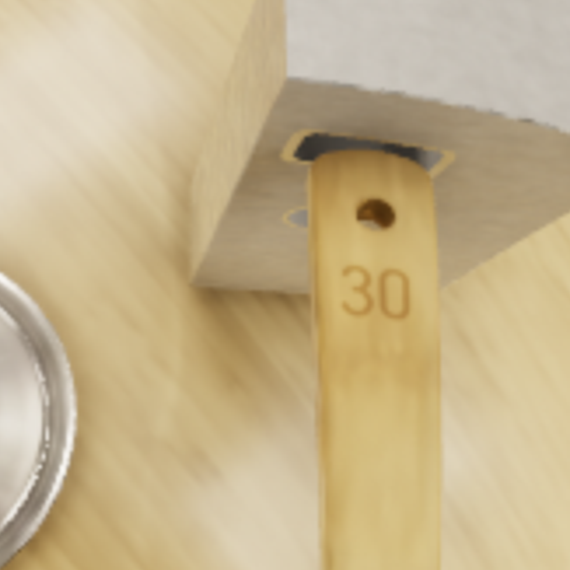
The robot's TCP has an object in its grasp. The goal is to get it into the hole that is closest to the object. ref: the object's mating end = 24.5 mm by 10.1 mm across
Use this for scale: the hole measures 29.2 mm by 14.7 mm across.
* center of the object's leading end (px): [367, 157]
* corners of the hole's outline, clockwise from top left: [306, 131], [448, 153], [422, 177], [290, 159]
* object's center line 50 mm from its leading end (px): [375, 372]
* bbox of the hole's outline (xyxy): [290, 131, 448, 177]
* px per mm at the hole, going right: 4.9
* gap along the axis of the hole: 2.5 mm
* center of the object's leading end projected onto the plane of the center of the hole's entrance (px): [367, 147]
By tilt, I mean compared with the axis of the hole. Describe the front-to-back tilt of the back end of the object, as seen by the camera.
Leaning toward the camera
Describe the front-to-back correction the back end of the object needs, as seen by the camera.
Leaning away from the camera
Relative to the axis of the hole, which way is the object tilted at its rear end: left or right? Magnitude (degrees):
right, 1 degree
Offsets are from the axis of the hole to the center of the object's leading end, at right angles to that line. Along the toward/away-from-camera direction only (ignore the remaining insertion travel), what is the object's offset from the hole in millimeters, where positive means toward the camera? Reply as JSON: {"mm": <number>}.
{"mm": 3.8}
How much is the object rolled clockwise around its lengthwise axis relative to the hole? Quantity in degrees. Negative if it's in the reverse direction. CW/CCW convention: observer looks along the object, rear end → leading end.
-7
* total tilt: 8 degrees
